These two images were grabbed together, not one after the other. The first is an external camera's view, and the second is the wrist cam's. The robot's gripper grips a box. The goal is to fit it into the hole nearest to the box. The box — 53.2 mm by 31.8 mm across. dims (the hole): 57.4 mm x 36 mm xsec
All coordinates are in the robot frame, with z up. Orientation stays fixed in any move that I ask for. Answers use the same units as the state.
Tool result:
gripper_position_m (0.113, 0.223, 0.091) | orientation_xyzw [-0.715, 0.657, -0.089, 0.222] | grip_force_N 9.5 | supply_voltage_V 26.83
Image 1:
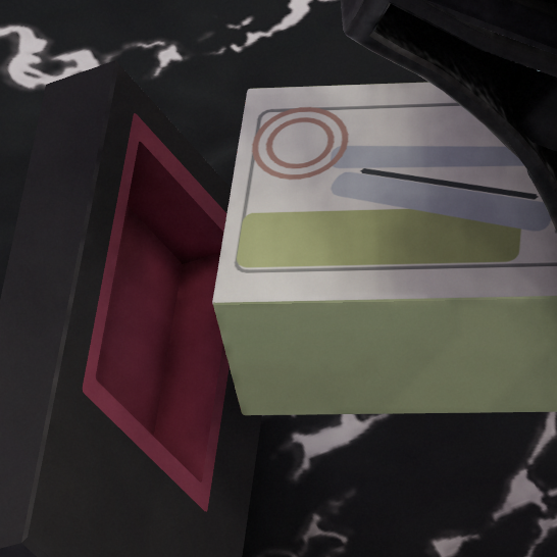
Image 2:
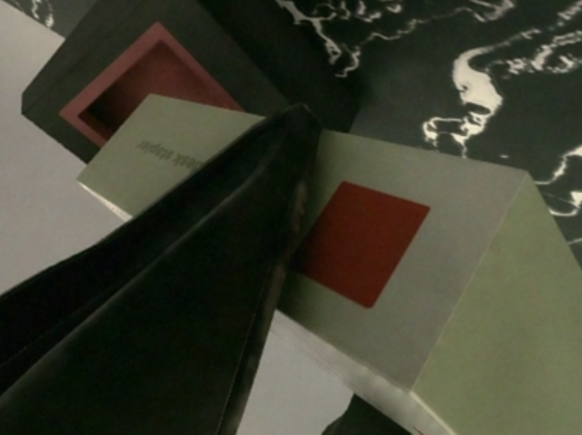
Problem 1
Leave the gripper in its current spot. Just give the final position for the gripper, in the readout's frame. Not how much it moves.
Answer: (0.113, 0.223, 0.091)
